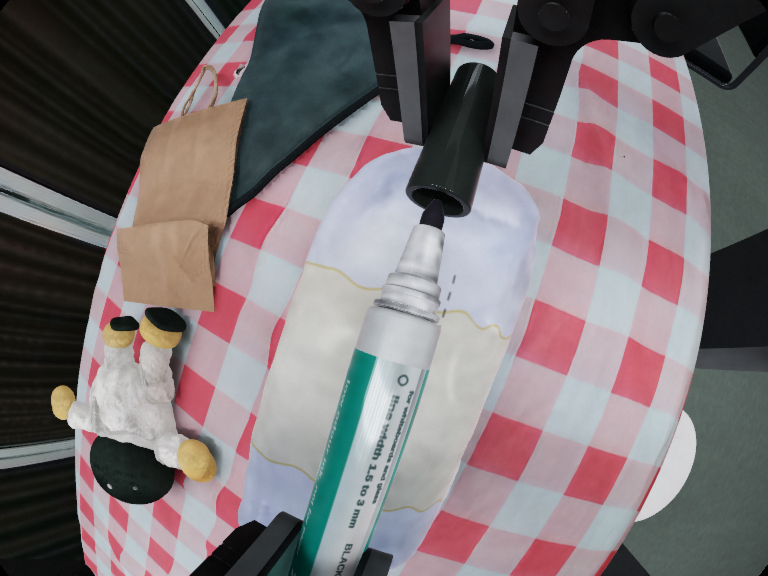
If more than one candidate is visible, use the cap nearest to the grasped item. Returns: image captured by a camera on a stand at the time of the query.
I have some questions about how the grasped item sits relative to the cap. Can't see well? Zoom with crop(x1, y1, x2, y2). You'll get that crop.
crop(360, 140, 530, 310)
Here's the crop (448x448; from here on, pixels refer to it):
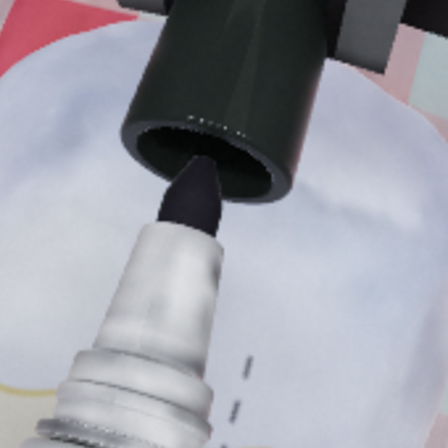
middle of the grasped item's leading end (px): (204, 159)
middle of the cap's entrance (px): (204, 164)
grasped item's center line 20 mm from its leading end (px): (142, 384)
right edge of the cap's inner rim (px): (271, 188)
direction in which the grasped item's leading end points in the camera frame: [0.29, -0.95, 0.13]
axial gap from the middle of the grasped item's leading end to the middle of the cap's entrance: 1.5 mm
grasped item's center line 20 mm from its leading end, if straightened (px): (127, 381)
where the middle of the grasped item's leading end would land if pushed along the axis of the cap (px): (210, 144)
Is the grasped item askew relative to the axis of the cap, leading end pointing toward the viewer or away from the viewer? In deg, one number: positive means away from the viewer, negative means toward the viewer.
2
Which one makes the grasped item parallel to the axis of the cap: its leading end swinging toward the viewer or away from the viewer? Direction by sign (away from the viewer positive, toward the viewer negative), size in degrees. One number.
-2
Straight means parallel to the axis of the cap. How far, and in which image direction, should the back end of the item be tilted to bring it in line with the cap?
3° to the left
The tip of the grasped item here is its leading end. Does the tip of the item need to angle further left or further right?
Further right
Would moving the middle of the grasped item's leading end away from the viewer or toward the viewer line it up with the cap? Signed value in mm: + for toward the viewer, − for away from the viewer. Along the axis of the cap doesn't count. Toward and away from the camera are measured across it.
-4.7
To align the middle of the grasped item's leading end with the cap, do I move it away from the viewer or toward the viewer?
away
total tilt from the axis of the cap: 4°
